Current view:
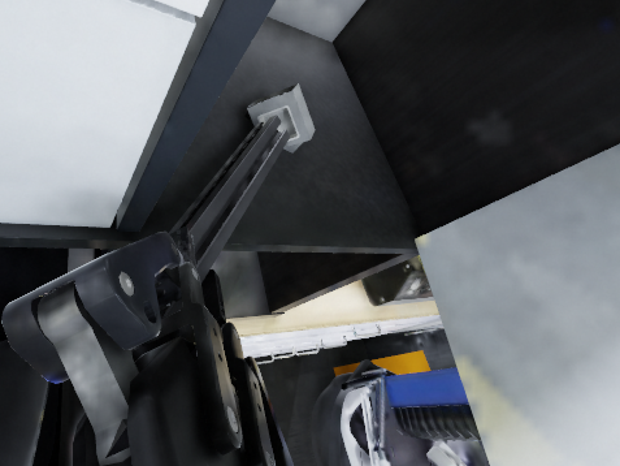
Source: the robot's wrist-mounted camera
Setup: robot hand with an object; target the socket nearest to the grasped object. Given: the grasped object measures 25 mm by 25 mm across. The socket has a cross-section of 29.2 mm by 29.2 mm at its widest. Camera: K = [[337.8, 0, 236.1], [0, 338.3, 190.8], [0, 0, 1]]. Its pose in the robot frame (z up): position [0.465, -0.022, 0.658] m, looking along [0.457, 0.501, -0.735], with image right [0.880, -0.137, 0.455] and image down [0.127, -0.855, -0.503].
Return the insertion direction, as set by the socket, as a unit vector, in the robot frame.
[0.61, 0.76, -0.22]
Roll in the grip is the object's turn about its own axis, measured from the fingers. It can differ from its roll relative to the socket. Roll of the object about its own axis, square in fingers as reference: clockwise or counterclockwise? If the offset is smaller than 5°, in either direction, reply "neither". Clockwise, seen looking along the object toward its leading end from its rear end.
Counterclockwise
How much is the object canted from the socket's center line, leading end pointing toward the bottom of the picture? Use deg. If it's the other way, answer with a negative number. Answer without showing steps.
-8.6
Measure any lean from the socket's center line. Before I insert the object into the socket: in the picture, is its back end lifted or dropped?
Dropped
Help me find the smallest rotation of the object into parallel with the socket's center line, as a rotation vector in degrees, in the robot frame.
[-7, 5, -2]
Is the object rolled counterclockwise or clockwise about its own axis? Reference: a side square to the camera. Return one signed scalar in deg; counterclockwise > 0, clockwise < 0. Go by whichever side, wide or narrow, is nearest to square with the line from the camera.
-25.3
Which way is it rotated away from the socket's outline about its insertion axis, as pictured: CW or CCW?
CCW
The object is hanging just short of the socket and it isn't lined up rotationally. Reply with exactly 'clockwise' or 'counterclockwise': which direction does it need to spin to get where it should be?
clockwise
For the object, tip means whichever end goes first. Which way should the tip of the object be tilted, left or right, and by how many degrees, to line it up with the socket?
Left, 3.7 degrees
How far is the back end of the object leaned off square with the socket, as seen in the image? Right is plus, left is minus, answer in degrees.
-3.7°
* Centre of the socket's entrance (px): x=278, y=126
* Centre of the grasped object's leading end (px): x=272, y=131
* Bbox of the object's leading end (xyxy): [255, 114, 290, 147]
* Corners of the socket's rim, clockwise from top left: x=259, y=117, x=287, y=107, x=297, y=136, x=270, y=145
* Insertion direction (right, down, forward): [0.33, -0.46, 0.82]
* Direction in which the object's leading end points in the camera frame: [0.39, -0.57, 0.72]
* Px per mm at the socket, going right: 1.0
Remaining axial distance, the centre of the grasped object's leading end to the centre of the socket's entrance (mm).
Unclear at this size: roughly 3 to 37 mm. A closer look would settle it.
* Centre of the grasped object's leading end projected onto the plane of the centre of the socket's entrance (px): x=276, y=126
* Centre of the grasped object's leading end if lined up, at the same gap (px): x=274, y=131
